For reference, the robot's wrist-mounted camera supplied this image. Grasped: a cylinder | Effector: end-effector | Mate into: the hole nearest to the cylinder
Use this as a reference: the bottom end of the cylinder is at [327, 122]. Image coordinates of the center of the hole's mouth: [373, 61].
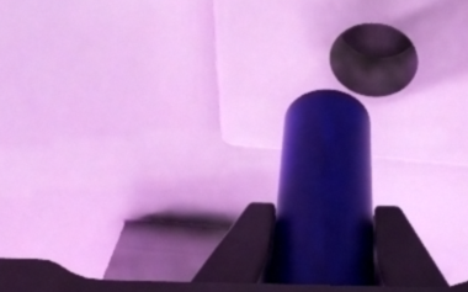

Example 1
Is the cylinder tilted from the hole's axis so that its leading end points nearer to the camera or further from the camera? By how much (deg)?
further, 1°

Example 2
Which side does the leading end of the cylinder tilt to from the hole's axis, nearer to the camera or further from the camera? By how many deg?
further, 1°

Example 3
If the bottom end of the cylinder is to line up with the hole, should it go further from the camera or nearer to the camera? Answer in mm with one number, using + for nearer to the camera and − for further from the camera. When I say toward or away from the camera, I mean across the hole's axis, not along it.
7

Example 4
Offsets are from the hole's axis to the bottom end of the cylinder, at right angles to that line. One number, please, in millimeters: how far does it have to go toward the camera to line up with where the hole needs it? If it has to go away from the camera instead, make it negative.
+7 mm
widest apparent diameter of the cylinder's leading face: 86 px
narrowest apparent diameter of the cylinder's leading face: 68 px
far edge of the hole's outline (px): [367, 96]
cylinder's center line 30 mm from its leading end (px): [322, 236]
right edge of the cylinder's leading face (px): [370, 127]
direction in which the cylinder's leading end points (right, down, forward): [0.01, -0.62, 0.79]
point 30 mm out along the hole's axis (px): [360, 162]
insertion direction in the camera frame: [0.09, -0.62, 0.78]
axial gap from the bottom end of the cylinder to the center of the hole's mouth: 12 mm
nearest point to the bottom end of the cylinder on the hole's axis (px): [368, 97]
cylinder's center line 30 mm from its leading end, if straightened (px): [306, 236]
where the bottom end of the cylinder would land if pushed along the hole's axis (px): [334, 85]
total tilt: 5°
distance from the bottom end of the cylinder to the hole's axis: 10 mm
